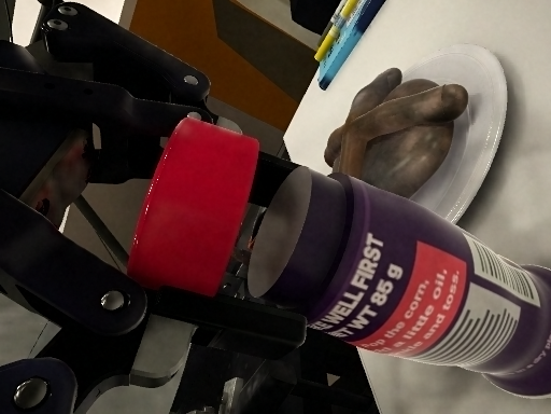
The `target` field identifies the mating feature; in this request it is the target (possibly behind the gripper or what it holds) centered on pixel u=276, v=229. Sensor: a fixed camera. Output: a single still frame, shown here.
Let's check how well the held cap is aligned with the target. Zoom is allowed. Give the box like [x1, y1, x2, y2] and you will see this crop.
[130, 84, 460, 414]
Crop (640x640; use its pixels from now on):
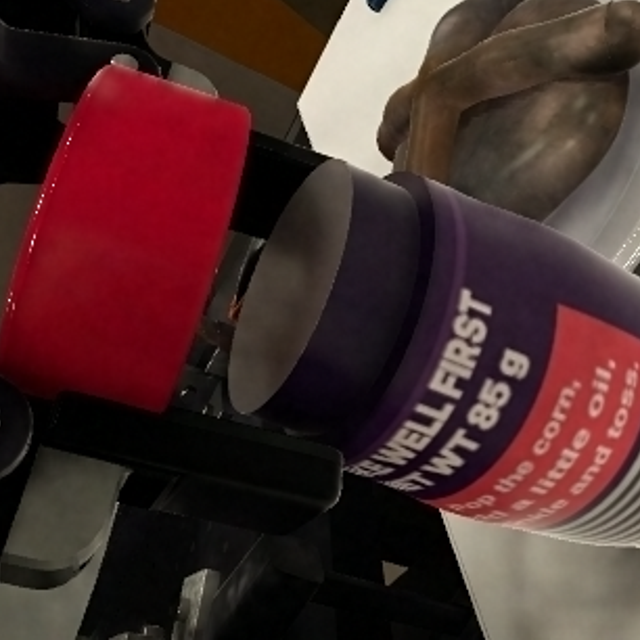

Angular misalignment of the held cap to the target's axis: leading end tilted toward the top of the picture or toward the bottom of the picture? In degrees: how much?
up, 5°

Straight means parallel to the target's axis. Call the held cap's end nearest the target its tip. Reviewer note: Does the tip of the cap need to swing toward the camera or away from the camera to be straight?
The tip needs to swing 3° away from the camera.

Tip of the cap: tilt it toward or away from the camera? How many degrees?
Away, 3°

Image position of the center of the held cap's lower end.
[194, 269]

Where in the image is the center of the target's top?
[283, 281]

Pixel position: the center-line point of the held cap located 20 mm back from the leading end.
[61, 229]

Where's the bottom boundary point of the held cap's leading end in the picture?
[143, 432]

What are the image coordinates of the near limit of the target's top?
[328, 296]

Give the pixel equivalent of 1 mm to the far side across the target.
1.8

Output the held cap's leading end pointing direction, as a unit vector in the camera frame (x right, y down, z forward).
[0.93, 0.30, 0.21]

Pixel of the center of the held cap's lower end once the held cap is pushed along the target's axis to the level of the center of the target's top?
[276, 301]

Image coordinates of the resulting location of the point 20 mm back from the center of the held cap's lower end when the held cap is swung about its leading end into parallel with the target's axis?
[64, 218]
